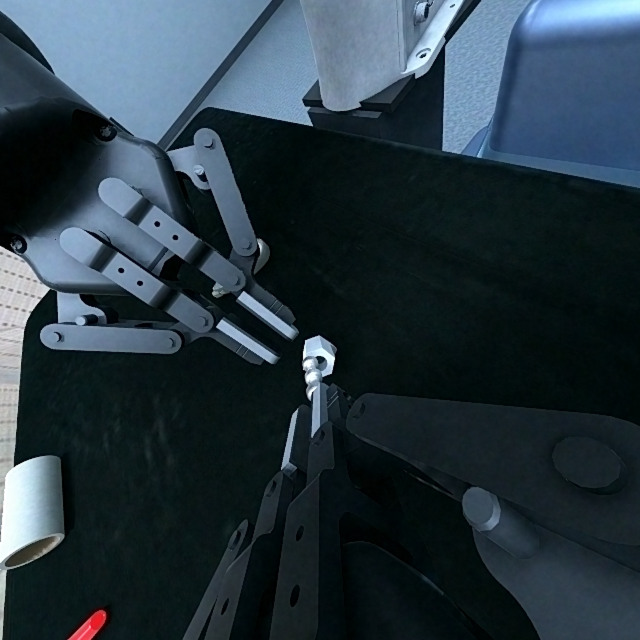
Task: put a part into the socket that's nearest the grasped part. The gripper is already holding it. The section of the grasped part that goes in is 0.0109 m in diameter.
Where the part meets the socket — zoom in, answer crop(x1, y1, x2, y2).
crop(260, 310, 360, 410)
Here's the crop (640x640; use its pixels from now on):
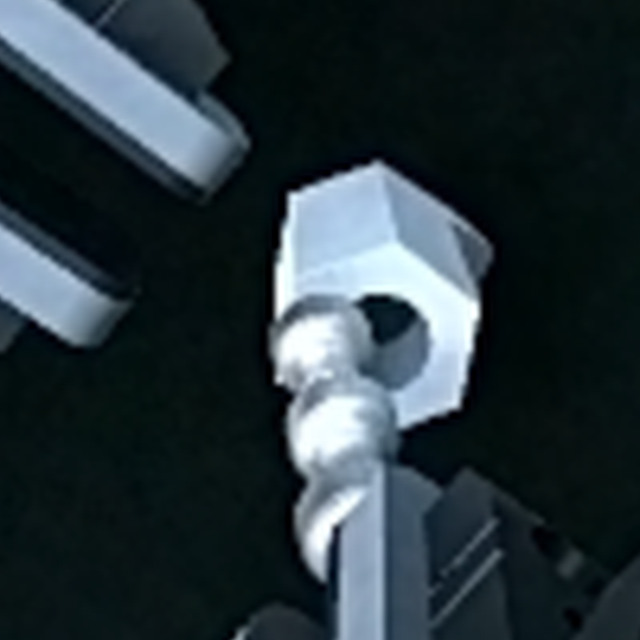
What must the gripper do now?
Swing the part's rear end 4 degrees to the left and 9 degrees toward the viewer, pivoting on its leading end. Shift the part 6.3 mm to the right and 2.7 mm away from the viewer. Then slide it straight in.
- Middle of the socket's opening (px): [378, 344]
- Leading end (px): [319, 336]
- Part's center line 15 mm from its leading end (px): [338, 413]
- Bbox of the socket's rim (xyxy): [325, 293, 432, 394]
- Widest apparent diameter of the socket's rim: 107 px
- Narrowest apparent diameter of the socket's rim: 100 px
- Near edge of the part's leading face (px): [314, 292]
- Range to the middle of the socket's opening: 17.0 cm
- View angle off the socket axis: 23 degrees
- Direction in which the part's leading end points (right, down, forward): [-0.17, -0.35, 0.92]
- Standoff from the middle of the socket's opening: 2.0 mm
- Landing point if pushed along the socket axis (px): [319, 329]
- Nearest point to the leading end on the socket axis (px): [380, 351]
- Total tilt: 10 degrees
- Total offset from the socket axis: 6.9 mm
